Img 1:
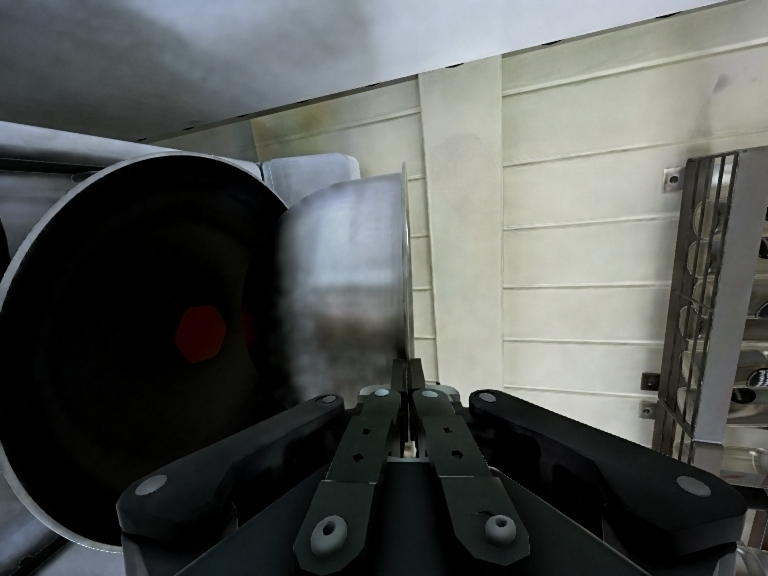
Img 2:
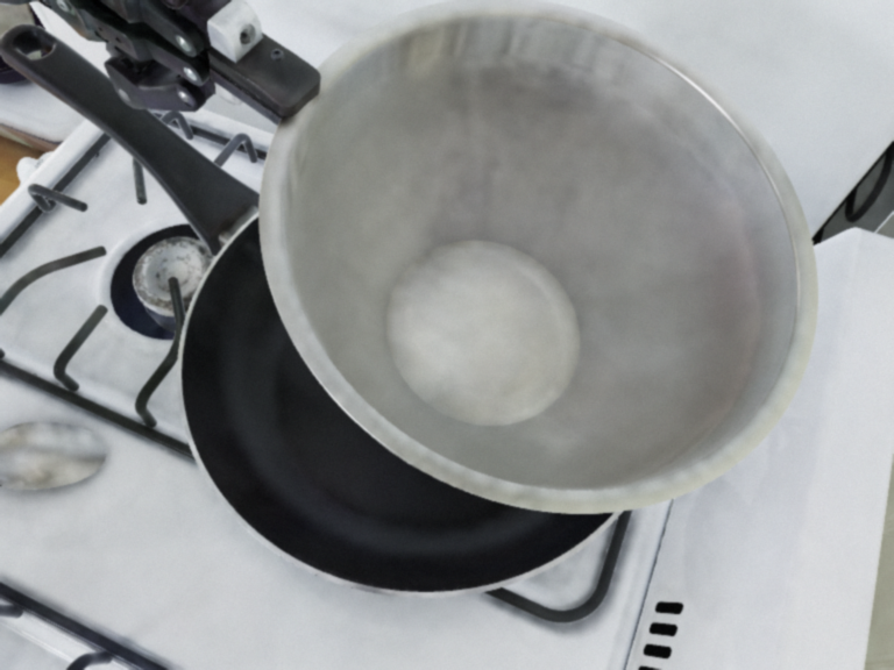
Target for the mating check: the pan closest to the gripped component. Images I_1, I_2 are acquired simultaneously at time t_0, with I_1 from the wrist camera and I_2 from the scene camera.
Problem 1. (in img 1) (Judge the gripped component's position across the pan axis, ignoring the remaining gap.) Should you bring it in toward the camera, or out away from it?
In toward the camera
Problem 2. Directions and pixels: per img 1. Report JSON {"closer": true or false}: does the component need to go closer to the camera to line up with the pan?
{"closer": true}
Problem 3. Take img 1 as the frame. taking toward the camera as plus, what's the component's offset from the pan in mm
-21.7 mm
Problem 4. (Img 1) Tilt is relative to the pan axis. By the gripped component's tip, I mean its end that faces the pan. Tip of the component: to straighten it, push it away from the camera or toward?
Away
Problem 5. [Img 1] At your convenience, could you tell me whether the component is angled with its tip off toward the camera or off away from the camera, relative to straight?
Toward
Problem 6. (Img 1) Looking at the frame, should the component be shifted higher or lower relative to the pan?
Lower
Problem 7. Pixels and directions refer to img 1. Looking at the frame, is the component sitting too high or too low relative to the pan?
Too high
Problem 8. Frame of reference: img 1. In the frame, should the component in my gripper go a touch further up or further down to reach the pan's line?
down
